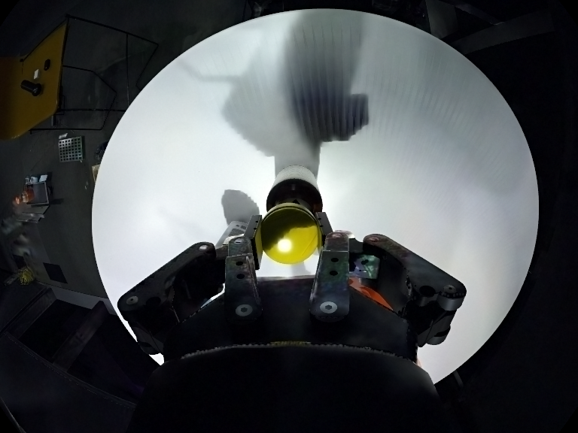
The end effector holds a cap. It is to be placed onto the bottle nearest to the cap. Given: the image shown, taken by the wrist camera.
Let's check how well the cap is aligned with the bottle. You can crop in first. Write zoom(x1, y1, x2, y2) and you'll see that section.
zoom(230, 170, 340, 280)
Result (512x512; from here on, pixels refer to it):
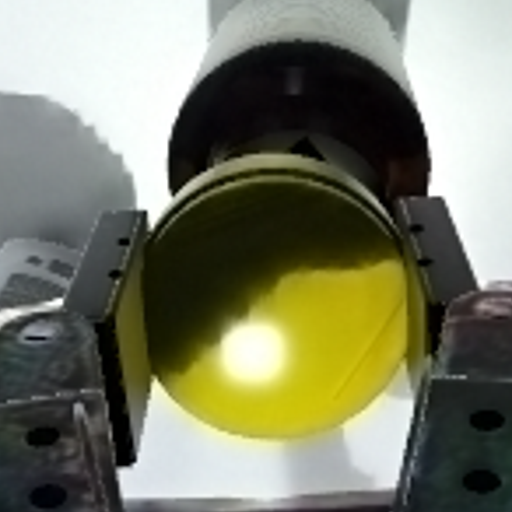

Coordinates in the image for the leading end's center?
(273, 282)

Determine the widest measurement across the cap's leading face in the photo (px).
264

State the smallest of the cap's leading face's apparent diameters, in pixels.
248

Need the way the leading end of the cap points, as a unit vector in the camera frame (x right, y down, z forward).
[-0.01, -0.28, 0.96]

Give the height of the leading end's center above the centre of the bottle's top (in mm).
19.1

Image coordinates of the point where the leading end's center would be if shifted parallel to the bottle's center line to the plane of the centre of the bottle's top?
(278, 234)

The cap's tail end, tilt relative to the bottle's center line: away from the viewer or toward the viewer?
Toward

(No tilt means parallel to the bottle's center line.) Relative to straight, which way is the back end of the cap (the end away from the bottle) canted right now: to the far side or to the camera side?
Camera side

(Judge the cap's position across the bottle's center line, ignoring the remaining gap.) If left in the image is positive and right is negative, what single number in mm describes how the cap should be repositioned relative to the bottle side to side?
-2.5 mm

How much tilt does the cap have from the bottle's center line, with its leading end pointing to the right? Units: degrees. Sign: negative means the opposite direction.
-2

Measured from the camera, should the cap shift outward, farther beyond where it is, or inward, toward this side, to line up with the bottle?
Inward

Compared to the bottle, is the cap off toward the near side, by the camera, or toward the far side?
Toward the far side, 2.5 mm.
